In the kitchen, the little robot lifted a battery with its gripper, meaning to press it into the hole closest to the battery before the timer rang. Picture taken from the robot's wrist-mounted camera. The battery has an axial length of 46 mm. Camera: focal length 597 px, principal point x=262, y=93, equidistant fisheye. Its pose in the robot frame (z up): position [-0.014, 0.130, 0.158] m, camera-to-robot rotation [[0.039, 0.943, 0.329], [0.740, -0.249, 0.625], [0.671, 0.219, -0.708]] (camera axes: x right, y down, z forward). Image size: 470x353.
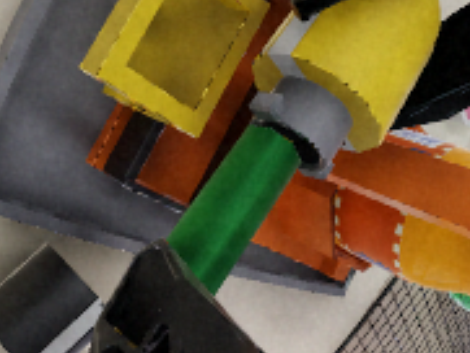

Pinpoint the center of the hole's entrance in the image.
x=287, y=145
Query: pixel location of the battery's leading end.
x=273, y=146
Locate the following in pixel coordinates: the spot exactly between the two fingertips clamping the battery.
x=173, y=274
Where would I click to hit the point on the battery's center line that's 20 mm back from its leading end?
x=225, y=216
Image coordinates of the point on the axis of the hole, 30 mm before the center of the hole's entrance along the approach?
x=211, y=257
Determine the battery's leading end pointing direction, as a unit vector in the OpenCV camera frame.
[0.51, -0.69, 0.52]
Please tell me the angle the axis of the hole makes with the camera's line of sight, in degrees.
69
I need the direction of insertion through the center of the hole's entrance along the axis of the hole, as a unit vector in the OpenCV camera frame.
[0.54, -0.74, 0.40]
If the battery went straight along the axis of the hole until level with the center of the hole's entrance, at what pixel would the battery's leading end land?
x=277, y=139
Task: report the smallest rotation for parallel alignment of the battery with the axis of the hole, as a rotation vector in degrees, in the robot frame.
[4, 3, 6]
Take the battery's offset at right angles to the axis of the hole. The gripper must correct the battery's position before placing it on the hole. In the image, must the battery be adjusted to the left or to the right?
To the right
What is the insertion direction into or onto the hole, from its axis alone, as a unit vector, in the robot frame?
[-0.55, 0.83, -0.09]
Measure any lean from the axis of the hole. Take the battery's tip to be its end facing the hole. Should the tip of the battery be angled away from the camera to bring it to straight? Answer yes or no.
no
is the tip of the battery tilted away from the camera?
yes
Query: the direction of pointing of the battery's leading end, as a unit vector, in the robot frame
[-0.45, 0.87, -0.18]
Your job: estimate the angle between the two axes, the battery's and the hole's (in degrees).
8
